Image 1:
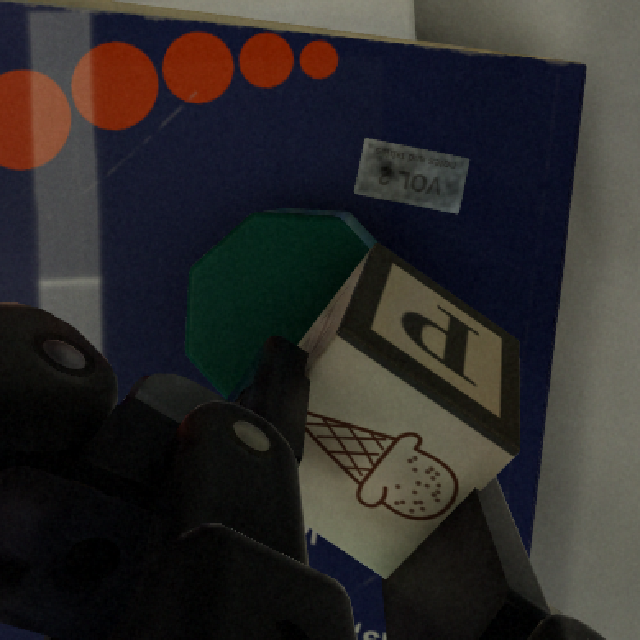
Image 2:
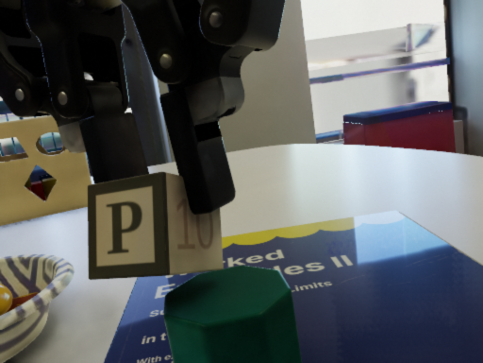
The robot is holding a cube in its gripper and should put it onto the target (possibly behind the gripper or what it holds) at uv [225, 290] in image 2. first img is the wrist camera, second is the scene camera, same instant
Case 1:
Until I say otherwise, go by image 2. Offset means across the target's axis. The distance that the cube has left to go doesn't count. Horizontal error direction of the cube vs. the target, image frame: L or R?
L
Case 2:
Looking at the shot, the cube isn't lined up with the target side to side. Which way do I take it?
Right
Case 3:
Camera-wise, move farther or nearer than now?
Nearer
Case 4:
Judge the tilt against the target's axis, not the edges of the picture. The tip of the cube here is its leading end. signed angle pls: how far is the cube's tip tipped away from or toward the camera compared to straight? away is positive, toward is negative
-21°
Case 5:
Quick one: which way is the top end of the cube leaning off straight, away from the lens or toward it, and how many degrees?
Away from the lens, 21°
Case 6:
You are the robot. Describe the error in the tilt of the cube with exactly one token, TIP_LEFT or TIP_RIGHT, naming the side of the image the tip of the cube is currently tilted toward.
TIP_LEFT
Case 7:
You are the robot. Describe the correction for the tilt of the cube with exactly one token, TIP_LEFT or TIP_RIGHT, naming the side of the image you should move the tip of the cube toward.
TIP_RIGHT
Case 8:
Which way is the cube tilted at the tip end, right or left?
Left
